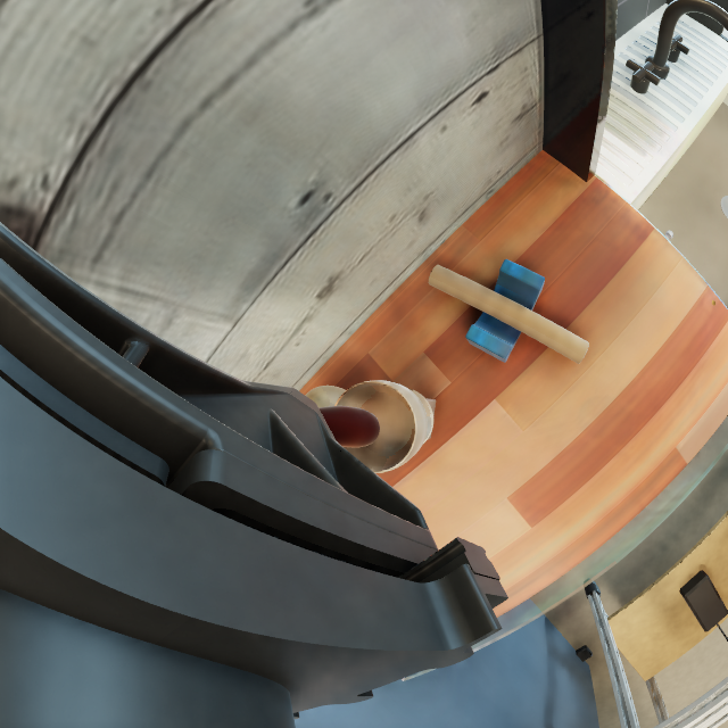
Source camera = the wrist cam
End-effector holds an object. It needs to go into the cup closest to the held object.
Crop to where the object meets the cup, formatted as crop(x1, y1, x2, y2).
crop(280, 360, 450, 530)
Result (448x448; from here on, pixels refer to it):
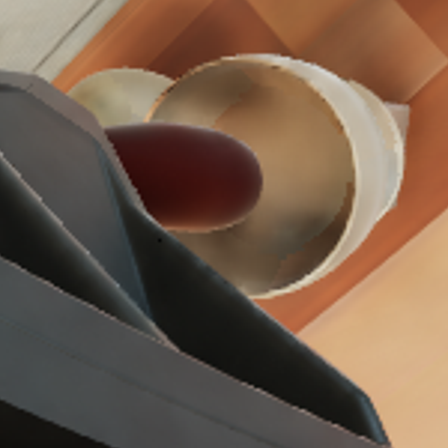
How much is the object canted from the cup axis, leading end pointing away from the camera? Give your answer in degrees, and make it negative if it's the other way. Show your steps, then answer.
If it were straight, the object would be seen about 23° from end-on
It's seen about 29° from end-on
Its rear end leans 29 - 23 = 6° further from the camera, so its leading end points nearer to the camera
Answer: -6
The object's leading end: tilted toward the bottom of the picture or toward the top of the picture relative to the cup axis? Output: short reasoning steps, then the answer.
Leading end at (224, 182)
30 mm back along its center line: (134, 172)
If it were straight, that would be at (154, 198)
The difference has a component of 30.3 px toward the top of the picture
At about 6.16 px/mm, that's 30.3 / 6.16 = 4.9 mm
Its rear end leans asin(4.9 / 30) = 9° that way, so its leading end points toward the bottom of the picture
Answer: down
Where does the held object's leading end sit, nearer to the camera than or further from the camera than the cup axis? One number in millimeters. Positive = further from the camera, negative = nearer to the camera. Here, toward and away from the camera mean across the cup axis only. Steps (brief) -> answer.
Leading end at (224, 182), cup at (240, 179)
Gap along the axis ≈ 2.5 mm
Pushed straight in, it lands at (229, 180)
Its miss has a component of 10.6 px further from the camera
Scale that way ≈ 4.84 px/mm
Offset = 10.6 / 4.84 = 2.2 mm
Answer: 2.2
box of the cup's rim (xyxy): [136, 63, 353, 292]
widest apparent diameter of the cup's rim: 232 px
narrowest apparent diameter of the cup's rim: 215 px
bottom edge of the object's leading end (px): (231, 226)
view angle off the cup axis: 22°
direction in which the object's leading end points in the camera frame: [0.49, 0.20, 0.85]
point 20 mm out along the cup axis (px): (198, 189)
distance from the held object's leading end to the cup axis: 2.2 mm
